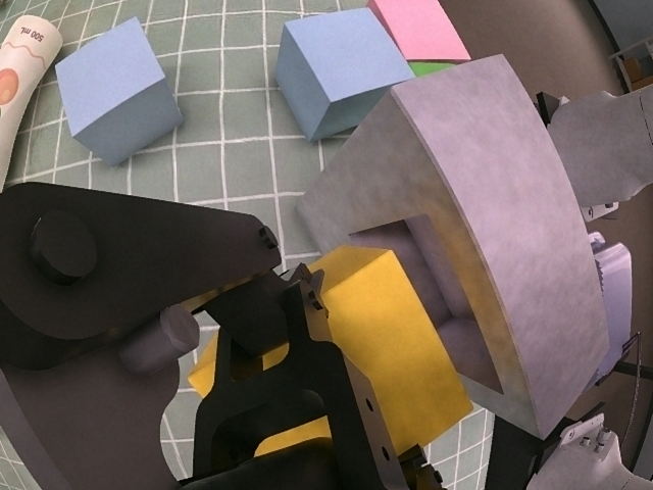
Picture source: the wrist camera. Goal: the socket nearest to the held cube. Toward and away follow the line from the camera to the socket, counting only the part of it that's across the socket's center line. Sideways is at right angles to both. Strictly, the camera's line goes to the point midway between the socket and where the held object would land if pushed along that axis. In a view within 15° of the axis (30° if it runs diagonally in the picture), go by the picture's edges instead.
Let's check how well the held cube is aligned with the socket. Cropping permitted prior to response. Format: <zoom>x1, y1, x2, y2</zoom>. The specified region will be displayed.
<zoom>260, 100, 600, 440</zoom>
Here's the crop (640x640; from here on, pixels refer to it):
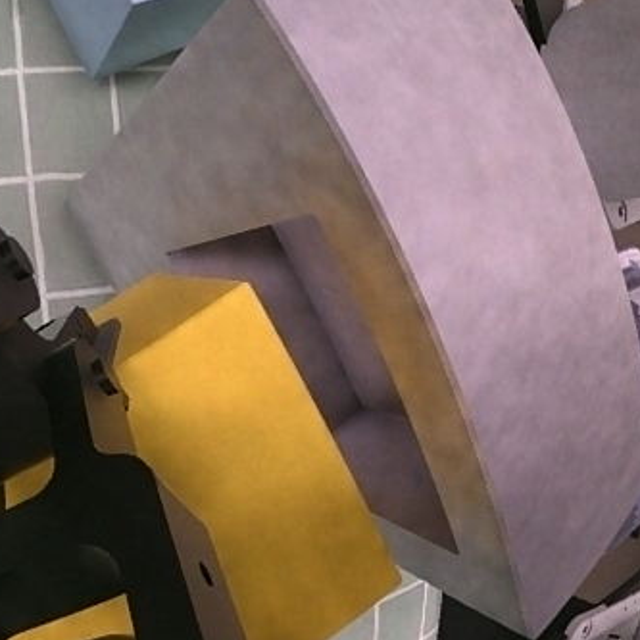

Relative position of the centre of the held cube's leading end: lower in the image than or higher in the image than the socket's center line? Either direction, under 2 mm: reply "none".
none

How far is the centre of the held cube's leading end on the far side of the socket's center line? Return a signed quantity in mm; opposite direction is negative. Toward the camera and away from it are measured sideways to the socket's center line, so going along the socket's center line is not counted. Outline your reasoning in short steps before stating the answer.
Leading end at (267, 408), socket at (296, 383)
Gap along the axis ≈ 6.6 mm
Pushed straight in, it lands at (289, 392)
Its miss has a component of 10.4 px farther from the camera
Scale that way ≈ 1.58 px/mm
Offset = 10.4 / 1.58 = 6.6 mm
=> 6.6

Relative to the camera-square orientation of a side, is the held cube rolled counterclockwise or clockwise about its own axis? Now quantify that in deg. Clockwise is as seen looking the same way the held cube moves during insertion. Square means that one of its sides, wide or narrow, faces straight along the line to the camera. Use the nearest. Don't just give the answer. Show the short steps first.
Across its leading end, its midline runs from (189, 274) to (328, 518)
Square to the camera, that would run from (180, 284) to (353, 533)
So it's rolled about 25° clockwise
=> 25° clockwise

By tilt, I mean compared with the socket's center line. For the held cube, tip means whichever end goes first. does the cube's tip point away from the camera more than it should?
no

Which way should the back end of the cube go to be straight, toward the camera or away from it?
Toward the camera, by 6°.

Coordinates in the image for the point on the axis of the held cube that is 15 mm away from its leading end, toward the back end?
(212, 446)

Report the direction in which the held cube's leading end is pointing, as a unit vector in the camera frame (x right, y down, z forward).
[0.84, -0.53, 0.12]

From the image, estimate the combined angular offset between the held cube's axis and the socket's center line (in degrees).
6
